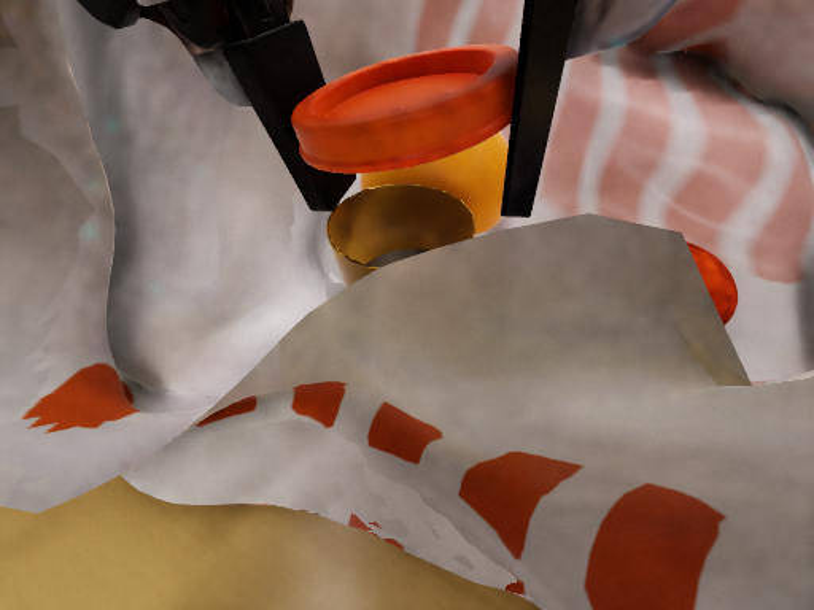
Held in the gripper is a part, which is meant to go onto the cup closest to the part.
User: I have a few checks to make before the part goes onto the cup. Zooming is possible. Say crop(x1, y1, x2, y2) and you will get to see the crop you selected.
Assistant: crop(260, 30, 580, 350)
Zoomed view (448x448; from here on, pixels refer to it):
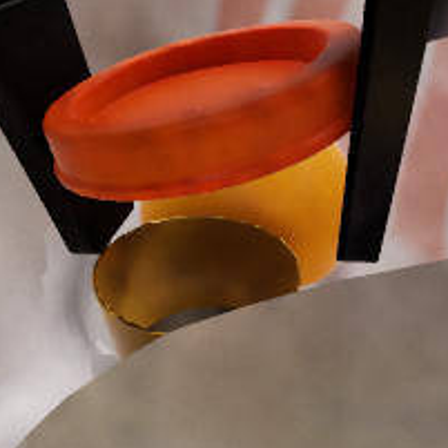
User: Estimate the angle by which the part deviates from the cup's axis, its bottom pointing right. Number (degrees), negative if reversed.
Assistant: 10
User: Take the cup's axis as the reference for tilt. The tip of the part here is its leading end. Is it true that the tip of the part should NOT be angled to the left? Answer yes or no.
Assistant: no
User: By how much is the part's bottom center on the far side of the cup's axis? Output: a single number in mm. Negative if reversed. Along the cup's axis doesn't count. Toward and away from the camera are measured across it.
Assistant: 4.1
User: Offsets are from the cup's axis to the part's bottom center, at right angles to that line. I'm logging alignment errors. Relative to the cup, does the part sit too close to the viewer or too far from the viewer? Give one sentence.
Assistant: It sits too far from the viewer.
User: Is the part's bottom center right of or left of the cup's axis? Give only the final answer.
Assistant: Right
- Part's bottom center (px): (202, 126)
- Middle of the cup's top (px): (196, 265)
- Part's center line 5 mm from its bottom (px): (195, 90)
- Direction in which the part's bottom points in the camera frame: [0.21, 0.60, 0.77]
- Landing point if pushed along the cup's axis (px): (206, 254)
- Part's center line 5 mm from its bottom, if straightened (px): (200, 89)
